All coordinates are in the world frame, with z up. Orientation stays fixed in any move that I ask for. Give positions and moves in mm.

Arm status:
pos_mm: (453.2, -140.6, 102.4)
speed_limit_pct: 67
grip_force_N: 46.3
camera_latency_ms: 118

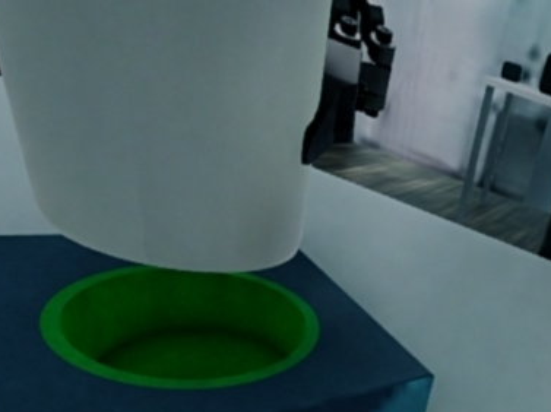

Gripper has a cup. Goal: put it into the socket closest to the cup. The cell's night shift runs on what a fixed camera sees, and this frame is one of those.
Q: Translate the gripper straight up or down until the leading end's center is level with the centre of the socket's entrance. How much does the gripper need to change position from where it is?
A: (0.0, 0.0, -31.2)
